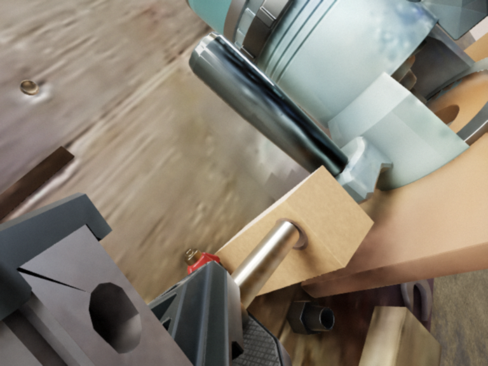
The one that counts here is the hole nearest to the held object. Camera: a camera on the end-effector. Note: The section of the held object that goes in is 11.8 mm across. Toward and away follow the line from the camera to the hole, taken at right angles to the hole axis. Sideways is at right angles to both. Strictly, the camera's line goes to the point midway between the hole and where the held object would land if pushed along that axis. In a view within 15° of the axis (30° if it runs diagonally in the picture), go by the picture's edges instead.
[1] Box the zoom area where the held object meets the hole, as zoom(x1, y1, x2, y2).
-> zoom(220, 190, 380, 350)
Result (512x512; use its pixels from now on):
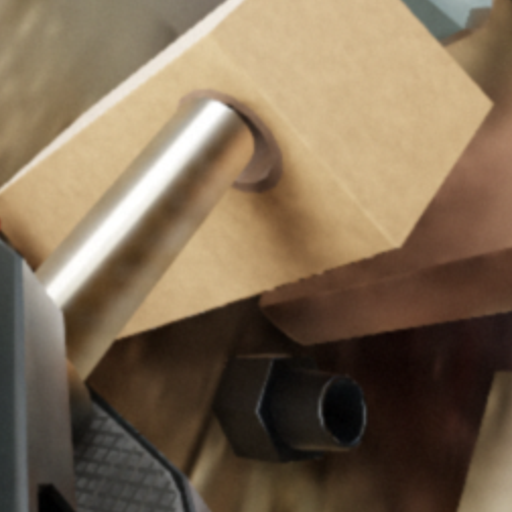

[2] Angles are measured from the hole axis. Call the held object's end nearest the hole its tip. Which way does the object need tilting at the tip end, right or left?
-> Right

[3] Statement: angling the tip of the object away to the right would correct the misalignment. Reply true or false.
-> true

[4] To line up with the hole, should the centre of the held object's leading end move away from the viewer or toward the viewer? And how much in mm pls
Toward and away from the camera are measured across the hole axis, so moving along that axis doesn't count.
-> away, 7.3 mm
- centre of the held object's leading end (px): (217, 130)
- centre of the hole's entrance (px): (227, 141)
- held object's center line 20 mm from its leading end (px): (139, 225)
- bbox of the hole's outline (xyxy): [185, 99, 271, 182]
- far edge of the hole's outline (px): (206, 163)
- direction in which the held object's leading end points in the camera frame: [0.59, -0.50, 0.63]
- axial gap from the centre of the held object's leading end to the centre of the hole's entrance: 5.3 mm
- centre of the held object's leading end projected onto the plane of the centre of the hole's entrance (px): (237, 108)
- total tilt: 3.2°
